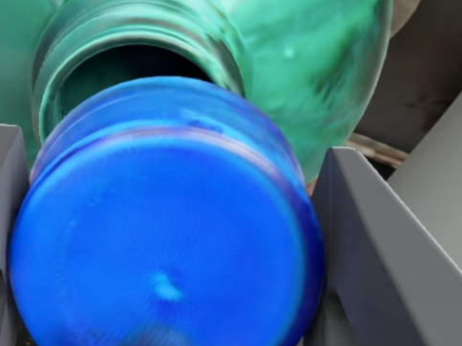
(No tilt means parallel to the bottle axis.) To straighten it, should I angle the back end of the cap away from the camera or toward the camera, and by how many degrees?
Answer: Away from the camera, 9 degrees
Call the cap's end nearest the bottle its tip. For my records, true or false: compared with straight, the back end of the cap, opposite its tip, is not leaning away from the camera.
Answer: True
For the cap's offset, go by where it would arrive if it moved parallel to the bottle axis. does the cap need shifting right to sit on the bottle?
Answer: no
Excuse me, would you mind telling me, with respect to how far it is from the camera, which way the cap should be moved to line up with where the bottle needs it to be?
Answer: Nearer the camera
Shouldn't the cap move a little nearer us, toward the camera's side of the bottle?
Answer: Yes
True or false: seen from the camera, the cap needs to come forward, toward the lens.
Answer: True
